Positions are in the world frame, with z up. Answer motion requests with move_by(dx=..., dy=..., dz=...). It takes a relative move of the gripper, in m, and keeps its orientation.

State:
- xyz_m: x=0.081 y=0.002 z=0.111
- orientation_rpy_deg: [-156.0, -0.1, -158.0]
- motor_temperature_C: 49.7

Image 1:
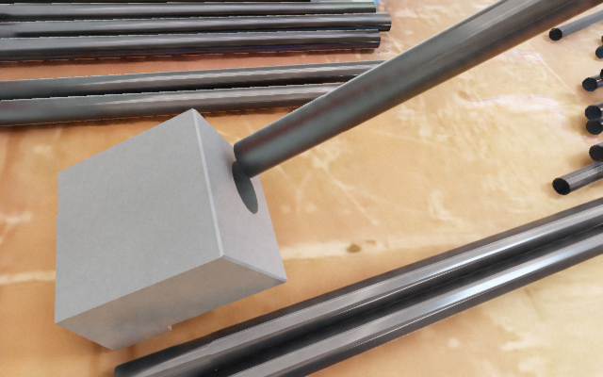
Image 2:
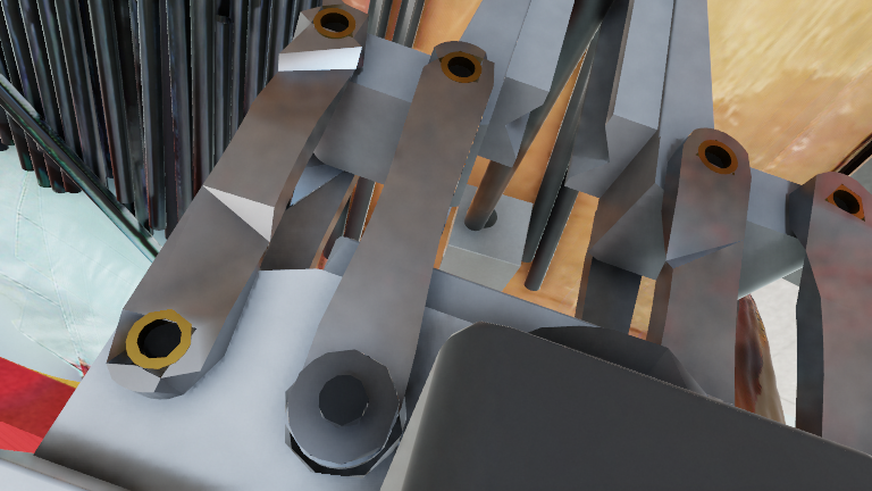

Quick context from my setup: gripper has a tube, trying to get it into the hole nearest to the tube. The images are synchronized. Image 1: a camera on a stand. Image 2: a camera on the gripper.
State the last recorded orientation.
[-156.0, -0.1, -158.0]

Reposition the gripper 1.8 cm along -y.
move_by(dx=0.000, dy=-0.018, dz=0.000)
